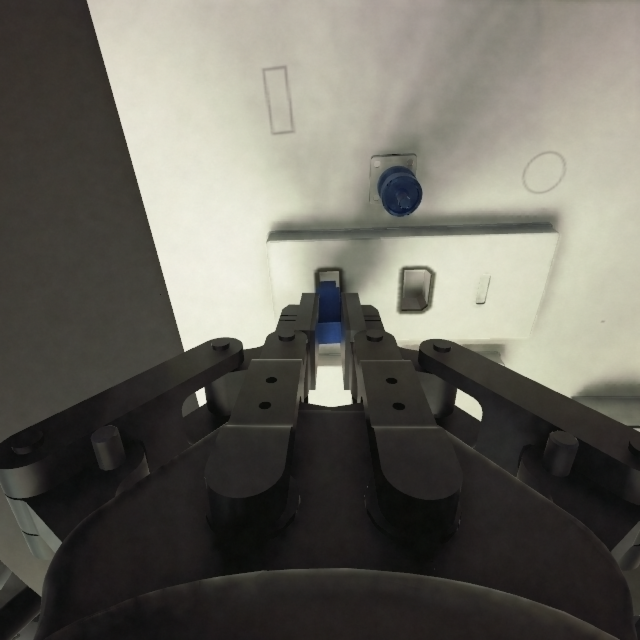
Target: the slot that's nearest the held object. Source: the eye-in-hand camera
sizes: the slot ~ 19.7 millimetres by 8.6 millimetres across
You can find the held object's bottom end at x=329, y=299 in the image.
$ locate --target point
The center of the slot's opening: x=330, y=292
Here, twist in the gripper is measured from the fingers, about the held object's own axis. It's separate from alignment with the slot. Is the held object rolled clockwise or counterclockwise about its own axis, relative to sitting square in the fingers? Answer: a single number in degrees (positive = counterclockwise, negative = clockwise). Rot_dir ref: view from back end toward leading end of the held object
5
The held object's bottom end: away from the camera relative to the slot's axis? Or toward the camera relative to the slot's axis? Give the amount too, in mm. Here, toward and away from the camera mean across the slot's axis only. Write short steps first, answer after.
Leading end at x=329, y=299, slot at x=330, y=292
Gap along the axis ≈ 3.2 mm
Pushed straight in, it lands at x=329, y=295
Its miss has a component of 3.1 px away from the camera
Scale that way ≈ 2.03 px/mm
Offset = 3.1 / 2.03 = 1.5 mm
Answer: away, 1.5 mm
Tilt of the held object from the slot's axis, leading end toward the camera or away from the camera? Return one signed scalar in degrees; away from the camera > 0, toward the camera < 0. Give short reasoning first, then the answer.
If it were straight, the held object would be seen about 29° from end-on
It's seen about 29° from end-on
Its back end leans 29 - 29 = 0°
Answer: 0
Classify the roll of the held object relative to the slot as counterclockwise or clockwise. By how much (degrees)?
counterclockwise, 4 degrees
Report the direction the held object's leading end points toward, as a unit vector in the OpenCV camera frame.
[0.03, -0.53, 0.85]
